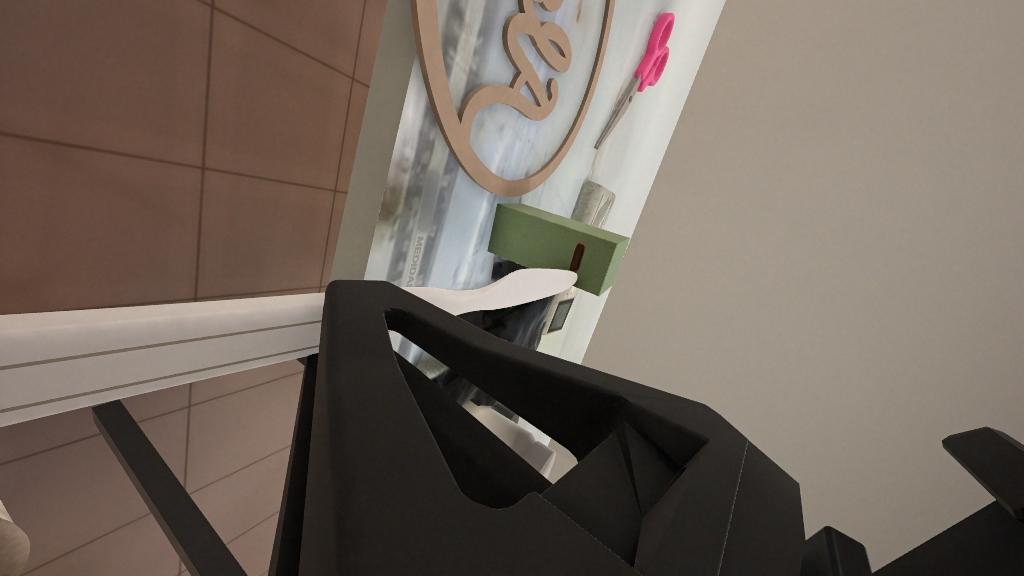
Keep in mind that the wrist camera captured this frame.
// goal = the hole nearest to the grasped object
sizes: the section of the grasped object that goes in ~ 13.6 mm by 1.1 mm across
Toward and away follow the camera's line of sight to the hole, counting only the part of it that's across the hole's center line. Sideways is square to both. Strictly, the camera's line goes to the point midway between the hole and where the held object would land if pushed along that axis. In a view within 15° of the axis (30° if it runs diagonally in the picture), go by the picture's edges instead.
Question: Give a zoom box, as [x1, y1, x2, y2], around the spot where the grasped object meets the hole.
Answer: [520, 240, 640, 360]
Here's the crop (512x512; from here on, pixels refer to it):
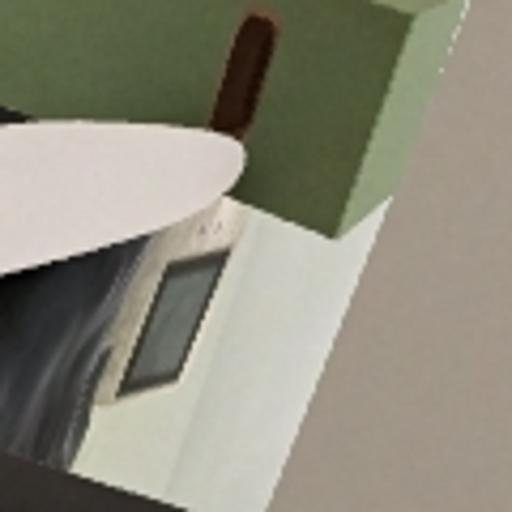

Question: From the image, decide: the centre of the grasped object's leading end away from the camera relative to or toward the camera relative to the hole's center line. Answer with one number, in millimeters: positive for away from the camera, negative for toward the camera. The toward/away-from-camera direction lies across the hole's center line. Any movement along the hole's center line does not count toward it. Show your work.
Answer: Leading end at (234, 174), hole at (241, 82)
Gap along the axis ≈ 2.9 mm
Pushed straight in, it lands at (242, 170)
Its miss has a component of 39.7 px away from the camera
Scale that way ≈ 7.19 px/mm
Offset = 39.7 / 7.19 = 5.5 mm
=> 5.5

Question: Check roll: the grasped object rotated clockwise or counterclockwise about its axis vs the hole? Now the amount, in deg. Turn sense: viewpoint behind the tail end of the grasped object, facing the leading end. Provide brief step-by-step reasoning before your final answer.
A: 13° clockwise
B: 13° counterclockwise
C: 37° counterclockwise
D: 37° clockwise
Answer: Across its leading end, its midline runs from (222, 194) to (247, 154)
Matched to the hole, that would run from (226, 197) to (243, 152)
So it's rolled about 13° clockwise
=> A

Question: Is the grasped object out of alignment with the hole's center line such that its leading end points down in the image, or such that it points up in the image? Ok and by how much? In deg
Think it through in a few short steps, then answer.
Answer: Leading end at (234, 174)
50 mm back along its center line: (41, 200)
If it were straight, that would be at (66, 272)
The difference has a component of 74.9 px up in the image
At about 9.84 px/mm, that's 74.9 / 9.84 = 7.6 mm
Its tail end leans asin(7.6 / 50) = 9° that way, so its leading end points down in the image
=> 9° down
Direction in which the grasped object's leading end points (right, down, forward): [0.55, -0.07, 0.83]
